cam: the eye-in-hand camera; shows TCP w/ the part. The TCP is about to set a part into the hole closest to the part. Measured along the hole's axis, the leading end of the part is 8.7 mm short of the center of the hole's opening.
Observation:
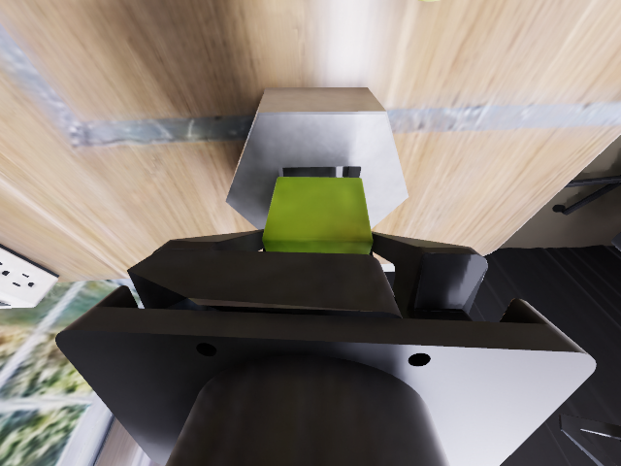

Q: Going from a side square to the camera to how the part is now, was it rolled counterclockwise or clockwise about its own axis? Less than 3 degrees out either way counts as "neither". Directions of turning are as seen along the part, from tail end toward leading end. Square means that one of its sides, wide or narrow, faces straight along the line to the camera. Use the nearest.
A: neither

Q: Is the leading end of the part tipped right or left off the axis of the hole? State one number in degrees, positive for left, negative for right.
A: -6

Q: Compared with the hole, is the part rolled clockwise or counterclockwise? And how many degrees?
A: counterclockwise, 2 degrees

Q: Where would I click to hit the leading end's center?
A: x=318, y=207

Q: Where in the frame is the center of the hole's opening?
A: x=318, y=199

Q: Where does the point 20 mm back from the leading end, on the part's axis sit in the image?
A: x=318, y=226

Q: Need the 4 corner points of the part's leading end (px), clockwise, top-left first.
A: x=277, y=175, x=362, y=176, x=351, y=231, x=286, y=230

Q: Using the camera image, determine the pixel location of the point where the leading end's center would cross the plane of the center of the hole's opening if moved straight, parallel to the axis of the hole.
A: x=318, y=199

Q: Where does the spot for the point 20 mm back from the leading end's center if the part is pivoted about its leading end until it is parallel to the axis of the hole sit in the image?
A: x=321, y=226
